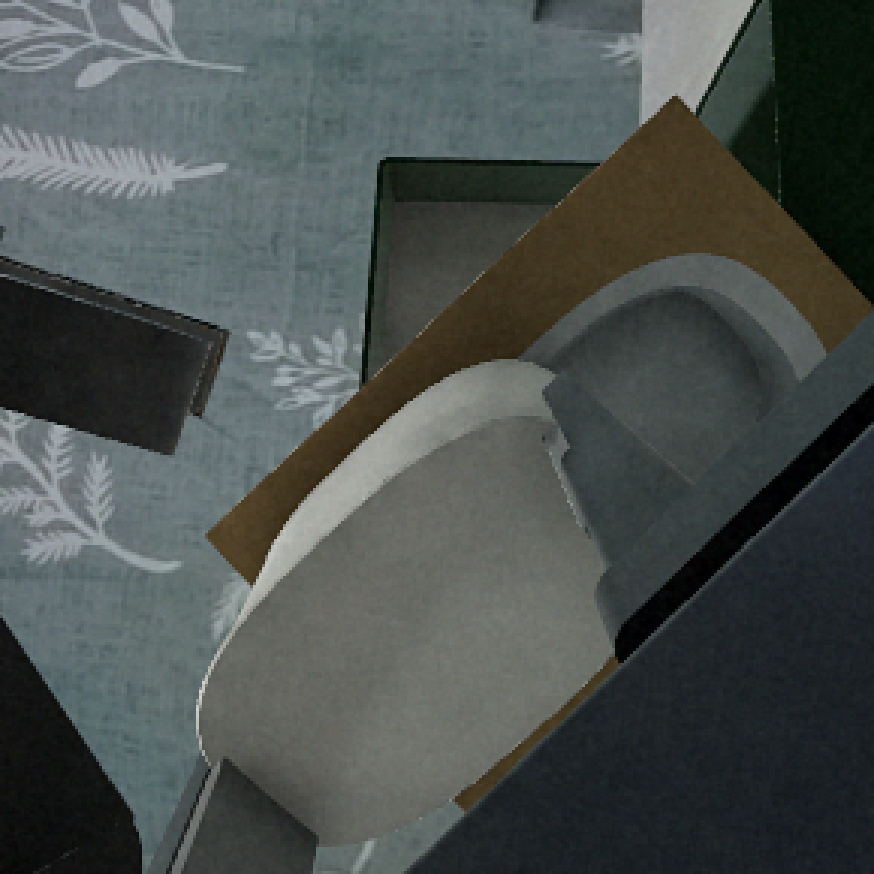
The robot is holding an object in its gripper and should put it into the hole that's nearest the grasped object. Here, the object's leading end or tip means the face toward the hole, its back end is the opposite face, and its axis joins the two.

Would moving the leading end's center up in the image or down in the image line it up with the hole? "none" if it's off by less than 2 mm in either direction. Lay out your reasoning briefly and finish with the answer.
Leading end at (432, 527), hole at (609, 472)
Gap along the axis ≈ 4.9 mm
Pushed straight in, it lands at (432, 521)
Its miss has a component of 49.6 px down in the image
Scale that way ≈ 5.43 px/mm
Offset = 49.6 / 5.43 = 9.1 mm
Final answer: Up
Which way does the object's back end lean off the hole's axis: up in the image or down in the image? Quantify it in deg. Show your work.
Leading end at (432, 527)
30 mm back along its center line: (426, 599)
If it were straight, that would be at (427, 578)
The difference has a component of 20.8 px down in the image
At about 6.74 px/mm, that's 20.8 / 6.74 = 3.1 mm
Its back end leans asin(3.1 / 30) = 6° that way, so its leading end points up in the image
Final answer: Down, 6 degrees
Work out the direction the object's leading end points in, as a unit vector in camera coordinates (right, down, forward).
[0.03, -0.15, 0.99]
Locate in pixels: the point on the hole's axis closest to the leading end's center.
(614, 477)
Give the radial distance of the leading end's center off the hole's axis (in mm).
33.5 mm
